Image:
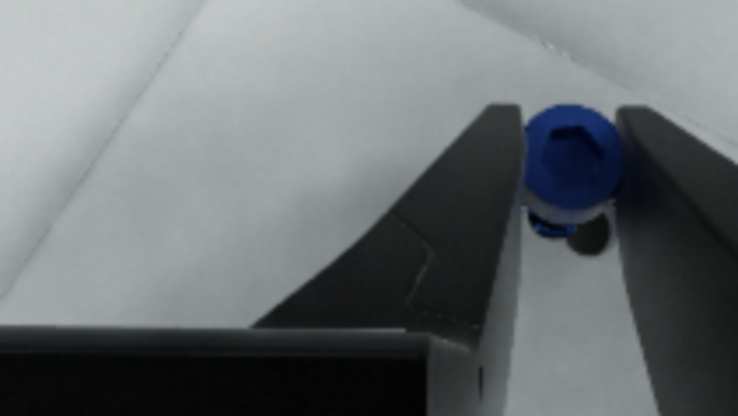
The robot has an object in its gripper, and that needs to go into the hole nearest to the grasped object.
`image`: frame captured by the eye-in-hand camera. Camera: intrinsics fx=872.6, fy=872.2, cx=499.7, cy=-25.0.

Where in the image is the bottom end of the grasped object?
[553, 210]

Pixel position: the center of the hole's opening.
[589, 225]

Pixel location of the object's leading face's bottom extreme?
[554, 240]

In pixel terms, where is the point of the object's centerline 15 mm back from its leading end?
[562, 184]

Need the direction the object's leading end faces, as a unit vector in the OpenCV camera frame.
[-0.02, 0.47, 0.88]

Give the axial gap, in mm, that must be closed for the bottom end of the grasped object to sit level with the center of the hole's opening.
Unclear when looking along the axis: roughly 0 to 13 mm. A side view would settle it.

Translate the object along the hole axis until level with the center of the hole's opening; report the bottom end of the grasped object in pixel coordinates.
[552, 215]

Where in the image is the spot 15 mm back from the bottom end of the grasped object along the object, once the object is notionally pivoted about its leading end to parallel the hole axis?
[556, 201]

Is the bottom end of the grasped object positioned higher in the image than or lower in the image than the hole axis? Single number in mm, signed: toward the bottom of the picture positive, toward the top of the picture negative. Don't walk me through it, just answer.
-1.6

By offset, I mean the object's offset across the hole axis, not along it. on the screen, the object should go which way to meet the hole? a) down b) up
a

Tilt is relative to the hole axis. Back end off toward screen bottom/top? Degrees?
Toward screen top, 8.8°

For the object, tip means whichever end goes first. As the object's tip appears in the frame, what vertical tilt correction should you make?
Tip tilted up
